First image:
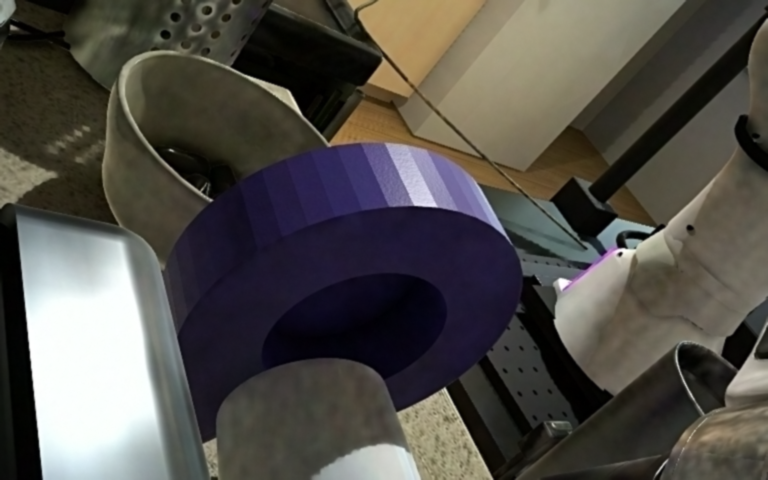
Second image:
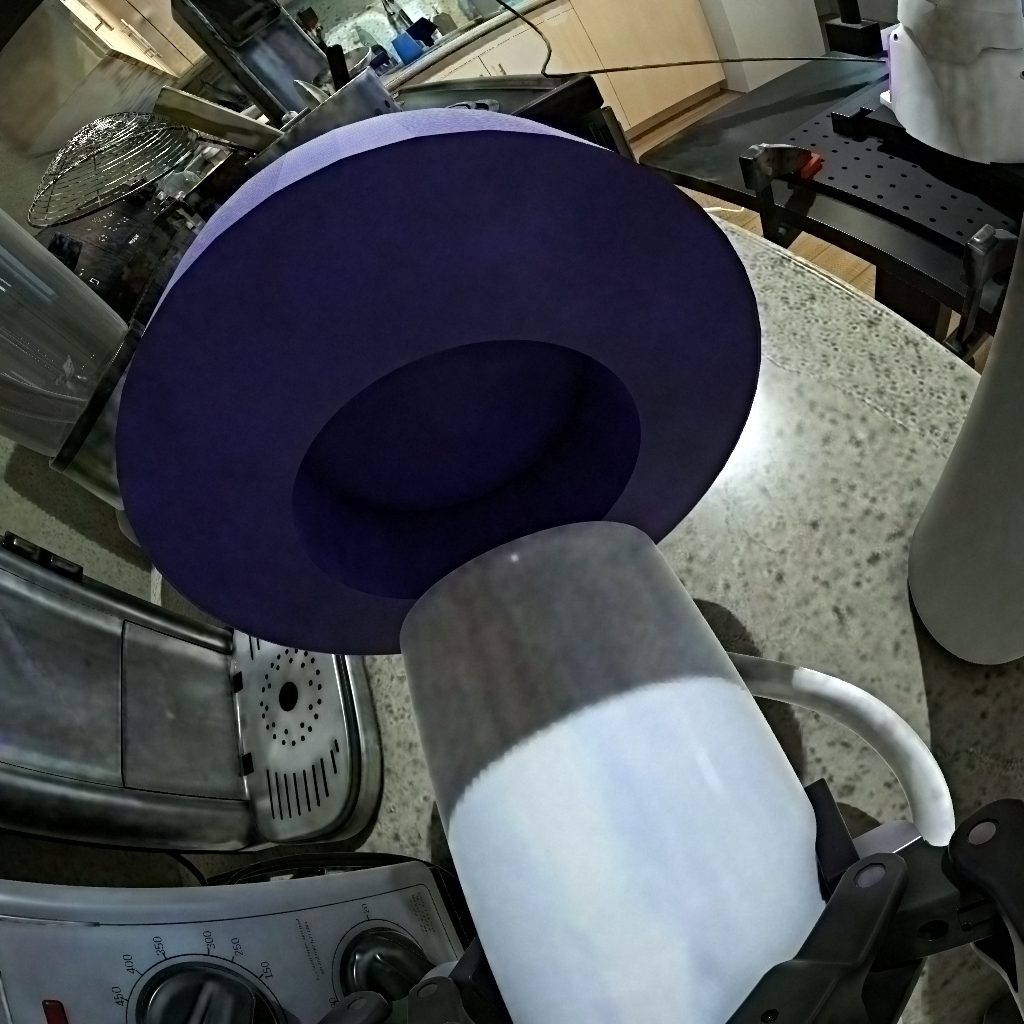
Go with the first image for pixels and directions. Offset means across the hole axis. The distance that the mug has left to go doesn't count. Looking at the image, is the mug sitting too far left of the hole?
Yes
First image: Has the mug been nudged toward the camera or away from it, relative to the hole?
Away from it
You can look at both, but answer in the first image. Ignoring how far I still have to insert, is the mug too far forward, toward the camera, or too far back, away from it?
It's too far back.
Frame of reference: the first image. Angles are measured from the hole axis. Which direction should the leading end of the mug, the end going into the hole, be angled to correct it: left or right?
left
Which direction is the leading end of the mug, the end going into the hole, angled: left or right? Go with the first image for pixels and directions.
right
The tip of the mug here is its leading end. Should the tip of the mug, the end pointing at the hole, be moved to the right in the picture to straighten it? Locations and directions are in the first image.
No
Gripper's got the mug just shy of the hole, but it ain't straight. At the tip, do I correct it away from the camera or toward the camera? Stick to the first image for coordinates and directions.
Away
